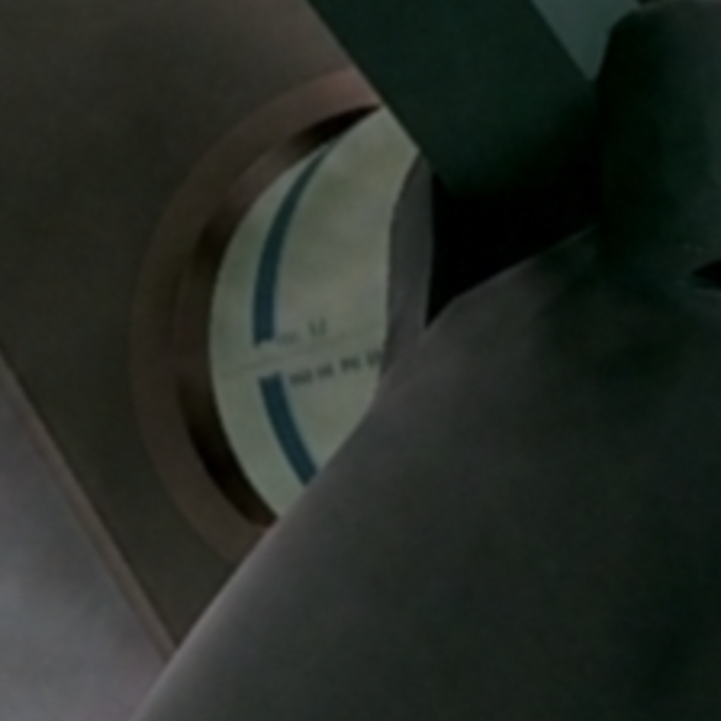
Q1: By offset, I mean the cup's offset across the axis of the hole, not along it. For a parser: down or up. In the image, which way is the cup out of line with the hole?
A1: down
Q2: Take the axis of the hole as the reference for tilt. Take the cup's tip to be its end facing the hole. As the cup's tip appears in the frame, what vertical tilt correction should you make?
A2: Tip tilted up
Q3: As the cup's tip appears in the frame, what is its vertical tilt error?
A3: Tip tilted down
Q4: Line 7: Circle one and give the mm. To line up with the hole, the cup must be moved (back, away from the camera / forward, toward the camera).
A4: Back, away from the camera, 4 mm
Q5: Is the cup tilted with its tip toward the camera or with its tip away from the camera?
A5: It's tilted 12° with its tip toward the camera.
